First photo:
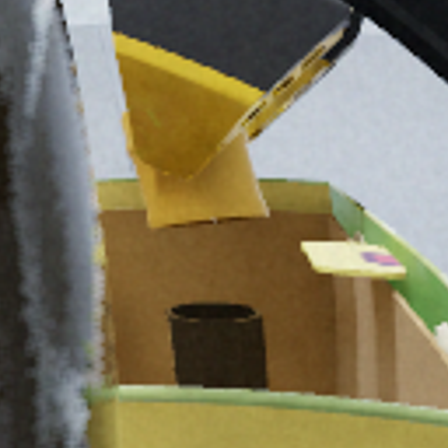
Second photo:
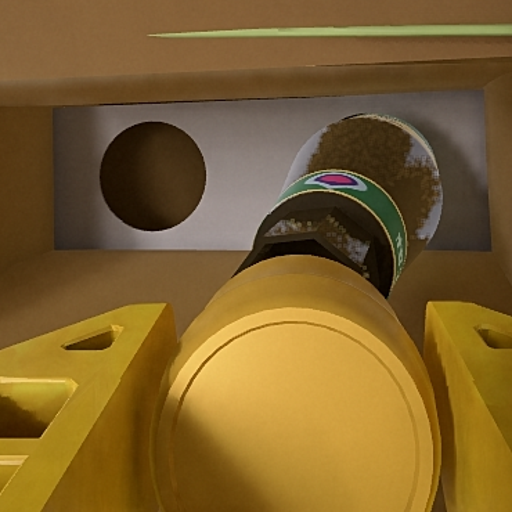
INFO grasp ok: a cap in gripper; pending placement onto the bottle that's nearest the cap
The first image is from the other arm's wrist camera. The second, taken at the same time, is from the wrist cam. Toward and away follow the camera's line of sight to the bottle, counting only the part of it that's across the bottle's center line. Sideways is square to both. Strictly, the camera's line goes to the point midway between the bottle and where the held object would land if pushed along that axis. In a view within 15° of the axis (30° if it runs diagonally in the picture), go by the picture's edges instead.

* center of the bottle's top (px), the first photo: [213, 311]
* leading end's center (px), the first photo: [209, 221]
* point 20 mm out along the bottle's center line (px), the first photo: [204, 242]
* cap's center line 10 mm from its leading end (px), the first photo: [199, 187]
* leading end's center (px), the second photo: [298, 365]
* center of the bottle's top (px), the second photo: [297, 302]
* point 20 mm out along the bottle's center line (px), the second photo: [275, 338]
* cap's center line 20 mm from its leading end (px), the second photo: [296, 408]
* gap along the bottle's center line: 25 mm
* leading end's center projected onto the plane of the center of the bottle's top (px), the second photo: [322, 314]
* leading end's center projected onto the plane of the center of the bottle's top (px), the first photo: [221, 308]
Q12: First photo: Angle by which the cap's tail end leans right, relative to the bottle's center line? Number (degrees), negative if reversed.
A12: -6
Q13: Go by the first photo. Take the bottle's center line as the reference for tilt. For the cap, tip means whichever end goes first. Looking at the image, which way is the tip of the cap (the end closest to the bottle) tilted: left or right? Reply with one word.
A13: right
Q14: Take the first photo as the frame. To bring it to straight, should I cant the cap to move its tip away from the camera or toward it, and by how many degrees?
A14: Tip away from the camera, 10°
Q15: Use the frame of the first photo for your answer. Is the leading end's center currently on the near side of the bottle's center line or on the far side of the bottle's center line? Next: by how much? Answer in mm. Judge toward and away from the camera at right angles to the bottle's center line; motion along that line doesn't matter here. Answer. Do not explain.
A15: far side, 5 mm
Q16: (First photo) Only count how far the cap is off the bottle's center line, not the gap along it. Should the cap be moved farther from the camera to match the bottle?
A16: No
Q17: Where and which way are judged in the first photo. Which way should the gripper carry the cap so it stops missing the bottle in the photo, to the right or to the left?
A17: It should carry it to the left.
